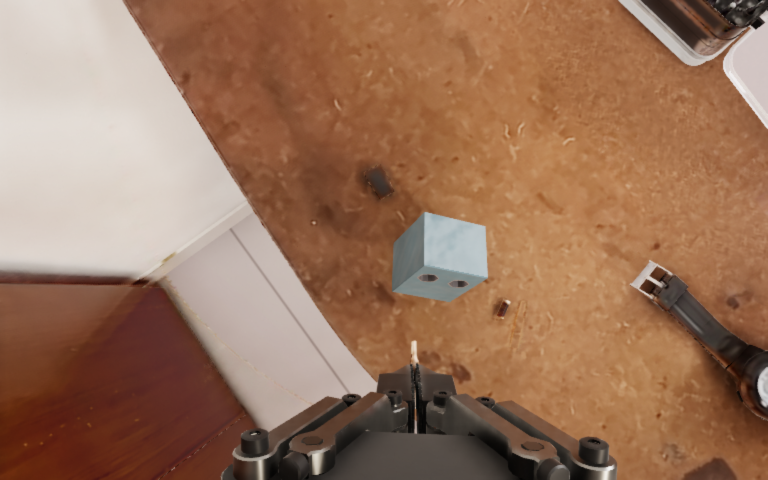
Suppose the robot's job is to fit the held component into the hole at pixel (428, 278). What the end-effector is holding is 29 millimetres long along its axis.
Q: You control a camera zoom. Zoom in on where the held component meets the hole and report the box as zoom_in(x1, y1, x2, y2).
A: zoom_in(350, 250, 490, 390)
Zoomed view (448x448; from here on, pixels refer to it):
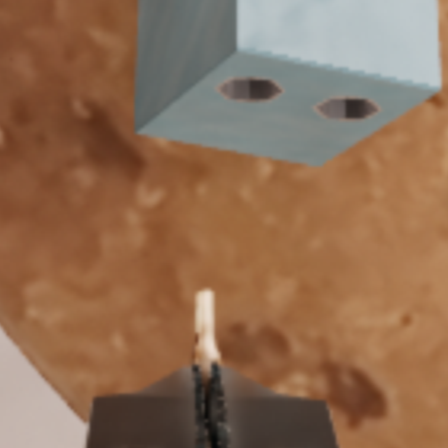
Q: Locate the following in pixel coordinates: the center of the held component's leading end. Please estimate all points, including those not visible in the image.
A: (205, 292)
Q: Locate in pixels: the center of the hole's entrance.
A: (249, 89)
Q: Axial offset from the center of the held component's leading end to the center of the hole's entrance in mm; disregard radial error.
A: 30.0 mm
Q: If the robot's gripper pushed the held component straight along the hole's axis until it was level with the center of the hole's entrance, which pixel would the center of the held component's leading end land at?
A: (209, 94)
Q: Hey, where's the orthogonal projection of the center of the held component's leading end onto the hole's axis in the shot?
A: (248, 289)
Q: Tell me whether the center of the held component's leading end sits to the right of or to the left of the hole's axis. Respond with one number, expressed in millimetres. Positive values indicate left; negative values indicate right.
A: 6.0
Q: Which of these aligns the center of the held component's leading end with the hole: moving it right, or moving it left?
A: right
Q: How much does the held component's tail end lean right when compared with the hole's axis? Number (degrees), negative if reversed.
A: 1
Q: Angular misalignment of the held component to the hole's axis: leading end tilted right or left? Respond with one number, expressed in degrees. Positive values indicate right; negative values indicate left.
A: -1
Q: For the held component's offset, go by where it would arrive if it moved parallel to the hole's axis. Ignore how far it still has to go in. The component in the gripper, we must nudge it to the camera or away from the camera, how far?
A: To the camera, 2.0 mm.
